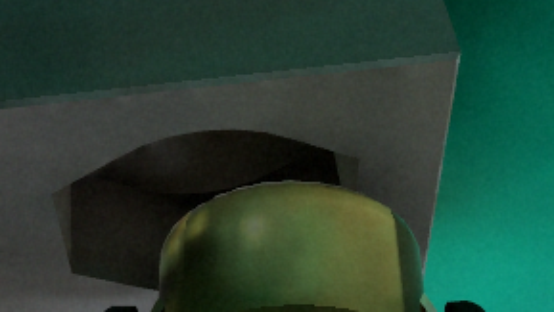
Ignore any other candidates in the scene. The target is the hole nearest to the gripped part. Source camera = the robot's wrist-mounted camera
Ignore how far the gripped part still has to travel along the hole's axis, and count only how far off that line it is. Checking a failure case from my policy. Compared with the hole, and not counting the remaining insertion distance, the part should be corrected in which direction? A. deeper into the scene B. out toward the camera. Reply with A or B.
B
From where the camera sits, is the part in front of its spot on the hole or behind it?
behind
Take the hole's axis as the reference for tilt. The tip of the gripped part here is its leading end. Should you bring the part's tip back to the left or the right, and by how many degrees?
The left, 7°
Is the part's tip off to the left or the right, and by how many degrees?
The right, 7°
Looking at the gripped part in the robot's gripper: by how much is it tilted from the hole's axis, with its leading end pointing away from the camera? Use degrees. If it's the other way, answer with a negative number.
-1
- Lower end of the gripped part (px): (288, 241)
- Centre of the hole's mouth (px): (210, 218)
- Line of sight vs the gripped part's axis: 58°
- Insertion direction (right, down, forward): [-0.13, -0.72, 0.68]
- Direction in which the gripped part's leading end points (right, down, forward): [-0.01, -0.74, 0.67]
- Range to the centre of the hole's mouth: 11.8 cm
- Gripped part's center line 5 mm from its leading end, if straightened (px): (296, 283)
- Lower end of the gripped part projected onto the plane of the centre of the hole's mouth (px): (285, 224)
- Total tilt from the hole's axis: 7°
